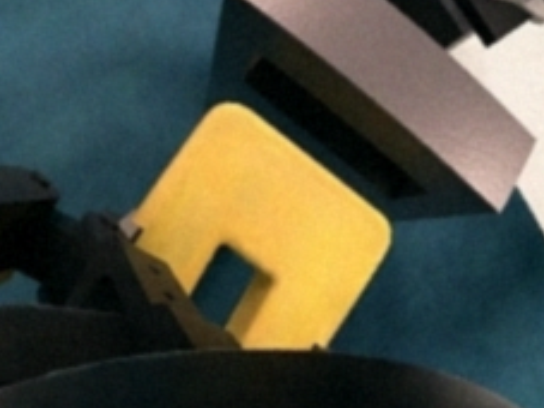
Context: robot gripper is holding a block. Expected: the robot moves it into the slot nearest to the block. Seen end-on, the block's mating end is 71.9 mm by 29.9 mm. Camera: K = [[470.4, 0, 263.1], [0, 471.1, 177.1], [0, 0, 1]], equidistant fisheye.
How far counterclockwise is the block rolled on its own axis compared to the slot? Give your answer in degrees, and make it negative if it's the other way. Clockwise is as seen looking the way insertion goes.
-4
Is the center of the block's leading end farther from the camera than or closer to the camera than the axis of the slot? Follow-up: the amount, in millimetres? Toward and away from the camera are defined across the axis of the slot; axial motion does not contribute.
Can't tell exactly from this view: probably between 3 mm closer and 7 mm farther. A closer look or another angle would help.
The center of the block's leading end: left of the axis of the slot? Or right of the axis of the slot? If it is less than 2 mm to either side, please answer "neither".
neither
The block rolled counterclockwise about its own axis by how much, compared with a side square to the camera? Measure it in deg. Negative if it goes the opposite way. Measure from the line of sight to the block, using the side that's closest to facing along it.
-11
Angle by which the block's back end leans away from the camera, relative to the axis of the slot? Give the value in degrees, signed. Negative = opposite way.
+2
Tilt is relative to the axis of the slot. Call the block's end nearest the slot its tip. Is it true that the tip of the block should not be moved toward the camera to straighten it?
Yes
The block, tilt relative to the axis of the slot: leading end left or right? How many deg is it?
Left, 1°
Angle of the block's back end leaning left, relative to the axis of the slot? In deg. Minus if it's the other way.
-1
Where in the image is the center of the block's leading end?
(305, 165)
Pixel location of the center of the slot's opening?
(331, 132)
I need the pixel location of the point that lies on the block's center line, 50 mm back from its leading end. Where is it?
(217, 288)
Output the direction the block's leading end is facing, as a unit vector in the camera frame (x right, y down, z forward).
[0.58, -0.80, 0.16]
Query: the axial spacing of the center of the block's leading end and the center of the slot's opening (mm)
15 mm
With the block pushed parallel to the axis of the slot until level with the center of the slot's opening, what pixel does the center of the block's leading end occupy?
(330, 132)
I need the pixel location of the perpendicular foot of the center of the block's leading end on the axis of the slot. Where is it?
(306, 165)
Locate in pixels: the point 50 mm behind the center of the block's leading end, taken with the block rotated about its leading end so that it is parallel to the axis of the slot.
(214, 286)
